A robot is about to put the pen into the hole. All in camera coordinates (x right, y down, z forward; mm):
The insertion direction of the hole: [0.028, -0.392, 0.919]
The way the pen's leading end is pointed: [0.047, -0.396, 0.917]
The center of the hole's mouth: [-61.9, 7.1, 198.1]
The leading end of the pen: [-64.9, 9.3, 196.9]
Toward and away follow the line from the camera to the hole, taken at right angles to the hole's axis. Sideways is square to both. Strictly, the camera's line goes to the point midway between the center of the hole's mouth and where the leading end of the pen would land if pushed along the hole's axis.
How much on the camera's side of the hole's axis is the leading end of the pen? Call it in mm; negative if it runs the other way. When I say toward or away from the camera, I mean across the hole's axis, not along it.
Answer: -3.0
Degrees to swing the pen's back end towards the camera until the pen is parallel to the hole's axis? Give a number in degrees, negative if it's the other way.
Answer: 1
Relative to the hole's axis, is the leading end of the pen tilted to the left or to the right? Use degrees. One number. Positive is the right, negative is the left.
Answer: 1
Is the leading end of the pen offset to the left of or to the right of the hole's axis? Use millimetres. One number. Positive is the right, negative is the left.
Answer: -1.3
